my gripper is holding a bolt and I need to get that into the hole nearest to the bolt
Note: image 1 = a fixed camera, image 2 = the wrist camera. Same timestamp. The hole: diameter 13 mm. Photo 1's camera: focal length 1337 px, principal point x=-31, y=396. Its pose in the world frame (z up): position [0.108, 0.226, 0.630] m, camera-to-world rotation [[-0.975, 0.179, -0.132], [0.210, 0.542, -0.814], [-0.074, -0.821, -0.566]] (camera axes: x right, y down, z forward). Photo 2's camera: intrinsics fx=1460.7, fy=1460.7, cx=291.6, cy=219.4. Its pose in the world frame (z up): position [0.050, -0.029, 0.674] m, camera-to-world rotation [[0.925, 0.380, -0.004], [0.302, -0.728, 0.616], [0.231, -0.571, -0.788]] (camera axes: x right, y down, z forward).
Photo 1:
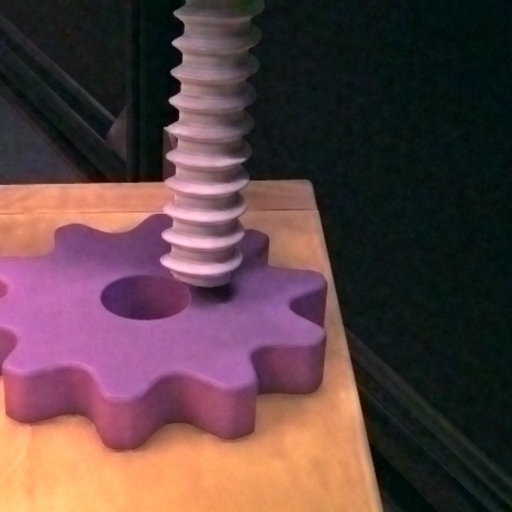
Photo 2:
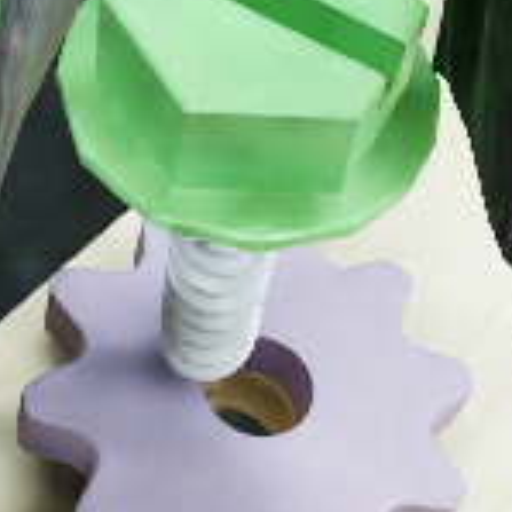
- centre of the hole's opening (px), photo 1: x=145, y=296
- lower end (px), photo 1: x=196, y=273
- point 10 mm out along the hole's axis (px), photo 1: x=145, y=236
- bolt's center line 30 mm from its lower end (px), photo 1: x=210, y=72
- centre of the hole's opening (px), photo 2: x=258, y=384
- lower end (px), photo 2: x=205, y=340
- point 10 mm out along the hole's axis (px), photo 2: x=277, y=341
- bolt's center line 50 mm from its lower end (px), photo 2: x=254, y=75
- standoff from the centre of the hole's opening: 0.0029 m
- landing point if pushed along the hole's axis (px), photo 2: x=201, y=353
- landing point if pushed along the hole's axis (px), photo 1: x=196, y=290
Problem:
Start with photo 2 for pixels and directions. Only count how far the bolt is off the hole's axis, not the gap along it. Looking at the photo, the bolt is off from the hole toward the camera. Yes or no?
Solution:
No
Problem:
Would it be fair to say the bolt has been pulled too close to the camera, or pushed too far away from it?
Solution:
pushed
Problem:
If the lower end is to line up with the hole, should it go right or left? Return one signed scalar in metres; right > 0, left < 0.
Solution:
0.0076
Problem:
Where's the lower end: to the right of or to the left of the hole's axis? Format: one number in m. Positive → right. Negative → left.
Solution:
-0.0076
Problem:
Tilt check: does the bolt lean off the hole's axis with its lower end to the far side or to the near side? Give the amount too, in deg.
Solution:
far side, 5.0°
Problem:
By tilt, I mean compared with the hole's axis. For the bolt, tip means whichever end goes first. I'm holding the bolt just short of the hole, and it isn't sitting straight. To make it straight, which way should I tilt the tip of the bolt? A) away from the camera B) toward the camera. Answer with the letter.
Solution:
B
